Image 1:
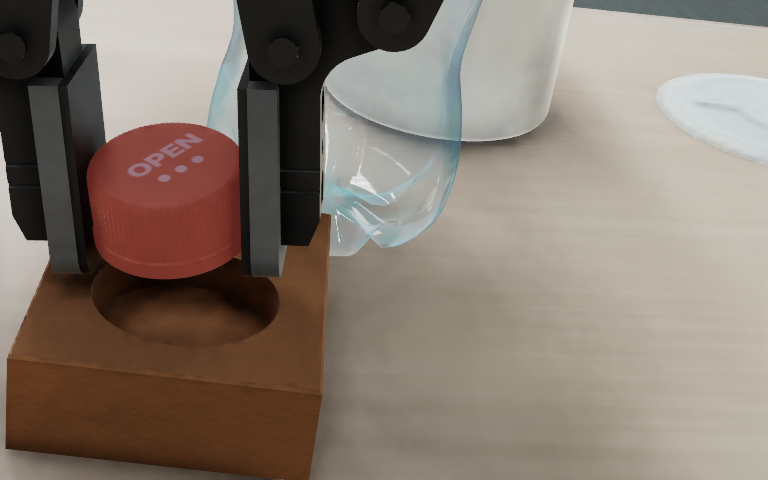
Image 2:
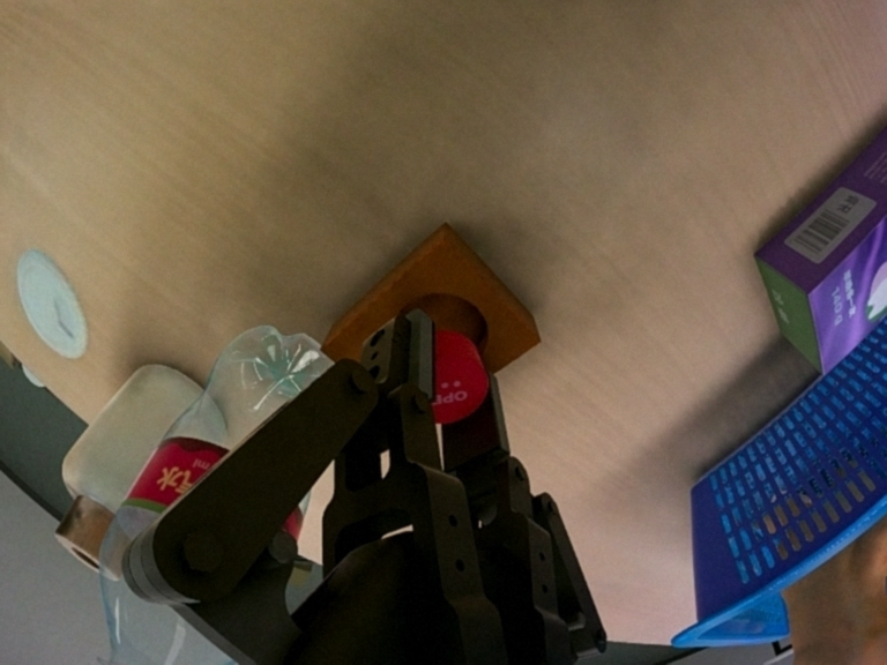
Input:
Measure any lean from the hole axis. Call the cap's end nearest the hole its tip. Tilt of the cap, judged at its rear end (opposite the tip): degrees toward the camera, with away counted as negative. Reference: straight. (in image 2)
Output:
2°
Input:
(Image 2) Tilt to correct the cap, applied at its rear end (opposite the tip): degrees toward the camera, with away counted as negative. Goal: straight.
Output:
-2°
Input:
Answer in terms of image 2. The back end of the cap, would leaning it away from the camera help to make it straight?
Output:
Yes
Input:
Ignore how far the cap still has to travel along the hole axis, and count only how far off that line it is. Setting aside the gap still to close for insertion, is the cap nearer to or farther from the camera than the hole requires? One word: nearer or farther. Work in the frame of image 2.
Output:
farther
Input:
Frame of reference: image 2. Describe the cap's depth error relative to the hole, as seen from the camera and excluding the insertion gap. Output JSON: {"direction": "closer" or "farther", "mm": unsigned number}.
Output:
{"direction": "farther", "mm": 5.2}
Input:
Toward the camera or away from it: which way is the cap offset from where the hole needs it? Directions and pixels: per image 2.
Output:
Away
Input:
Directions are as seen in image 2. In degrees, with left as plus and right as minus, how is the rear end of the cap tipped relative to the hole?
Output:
-13°
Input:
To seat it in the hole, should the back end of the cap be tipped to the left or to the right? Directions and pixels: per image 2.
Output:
left
